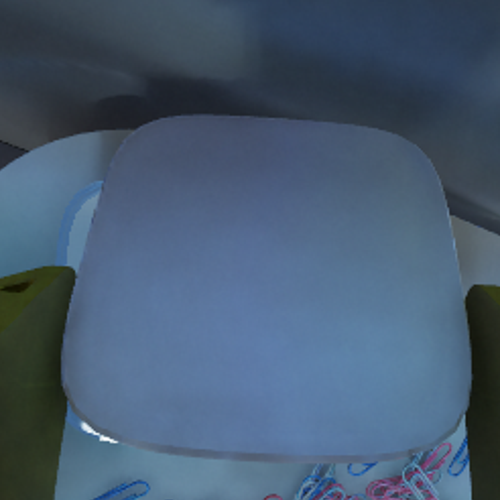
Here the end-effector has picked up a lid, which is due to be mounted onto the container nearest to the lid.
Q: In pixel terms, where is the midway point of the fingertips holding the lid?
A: (272, 296)
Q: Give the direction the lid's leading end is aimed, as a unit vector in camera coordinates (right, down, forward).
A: [-0.05, 0.52, 0.85]
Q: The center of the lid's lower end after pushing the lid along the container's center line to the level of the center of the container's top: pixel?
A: (256, 258)
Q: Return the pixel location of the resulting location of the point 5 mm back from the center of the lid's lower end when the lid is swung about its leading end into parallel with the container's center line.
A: (277, 270)
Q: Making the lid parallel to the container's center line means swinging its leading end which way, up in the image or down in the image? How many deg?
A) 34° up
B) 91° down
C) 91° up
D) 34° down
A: A
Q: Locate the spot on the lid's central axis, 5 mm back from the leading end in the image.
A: (274, 256)
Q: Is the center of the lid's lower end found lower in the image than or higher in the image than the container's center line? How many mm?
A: Higher, 18.1 mm
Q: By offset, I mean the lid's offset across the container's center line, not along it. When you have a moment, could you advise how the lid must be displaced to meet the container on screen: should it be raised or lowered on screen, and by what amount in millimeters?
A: Lowered, 18.1 mm
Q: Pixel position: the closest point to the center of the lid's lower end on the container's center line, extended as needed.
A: (186, 353)
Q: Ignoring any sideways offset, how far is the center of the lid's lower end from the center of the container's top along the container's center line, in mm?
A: Unclear from nearly end-on: about 23 to 37 mm. A look from the side would settle it.
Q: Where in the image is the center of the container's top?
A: (187, 326)
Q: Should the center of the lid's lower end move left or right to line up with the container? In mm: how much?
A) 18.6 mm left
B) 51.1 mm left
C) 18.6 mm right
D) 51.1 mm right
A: A
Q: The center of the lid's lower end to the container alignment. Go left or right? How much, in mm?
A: Left, 18.6 mm
